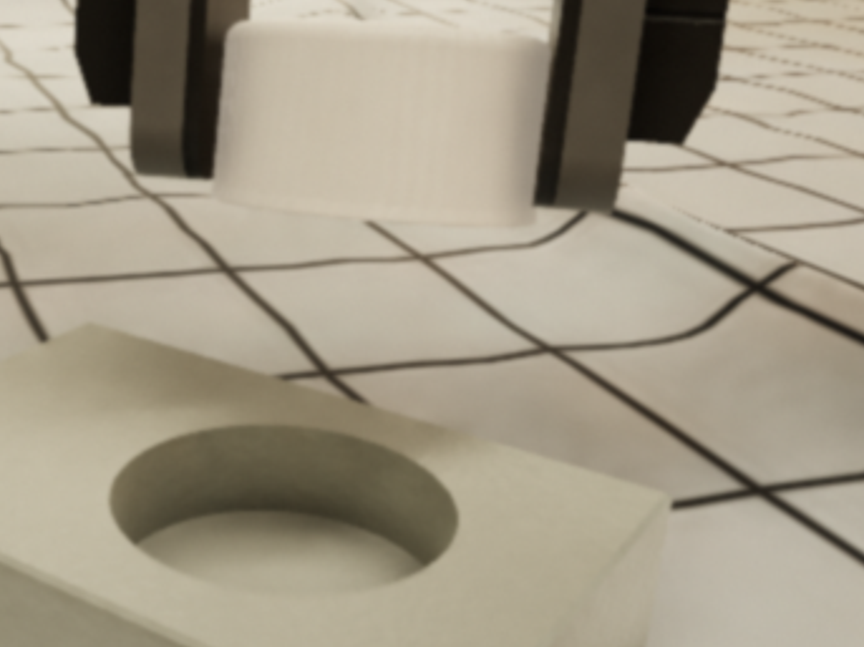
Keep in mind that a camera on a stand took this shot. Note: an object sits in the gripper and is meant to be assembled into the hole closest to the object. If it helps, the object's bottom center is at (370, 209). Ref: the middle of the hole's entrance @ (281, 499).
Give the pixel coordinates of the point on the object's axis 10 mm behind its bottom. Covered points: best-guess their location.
(380, 106)

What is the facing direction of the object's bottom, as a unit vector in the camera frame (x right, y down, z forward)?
[-0.07, 0.98, 0.17]

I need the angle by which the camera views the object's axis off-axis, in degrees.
86°

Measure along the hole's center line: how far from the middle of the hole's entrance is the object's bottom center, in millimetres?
24 mm

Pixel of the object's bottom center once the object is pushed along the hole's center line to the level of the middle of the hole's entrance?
(353, 426)

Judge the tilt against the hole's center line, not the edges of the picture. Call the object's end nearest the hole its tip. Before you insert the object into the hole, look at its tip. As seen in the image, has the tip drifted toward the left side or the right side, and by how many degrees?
The left side, 2 degrees

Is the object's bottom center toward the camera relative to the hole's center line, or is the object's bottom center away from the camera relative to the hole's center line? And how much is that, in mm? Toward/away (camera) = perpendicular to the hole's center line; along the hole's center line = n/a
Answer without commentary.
Away, 17 mm

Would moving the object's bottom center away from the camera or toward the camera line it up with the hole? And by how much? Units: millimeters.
Toward, 17 mm

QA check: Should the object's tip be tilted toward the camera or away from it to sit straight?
The tip should be tilted 12° away from the camera.

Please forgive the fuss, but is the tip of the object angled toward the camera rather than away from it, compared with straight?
Yes
